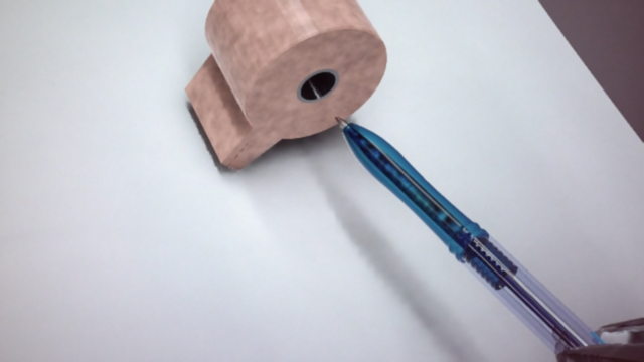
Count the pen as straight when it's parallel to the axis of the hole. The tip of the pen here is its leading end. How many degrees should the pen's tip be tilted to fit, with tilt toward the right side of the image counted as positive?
14°

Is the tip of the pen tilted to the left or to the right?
The tip is tilted to the left.

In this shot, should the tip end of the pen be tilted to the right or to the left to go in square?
It should be tilted to the right.
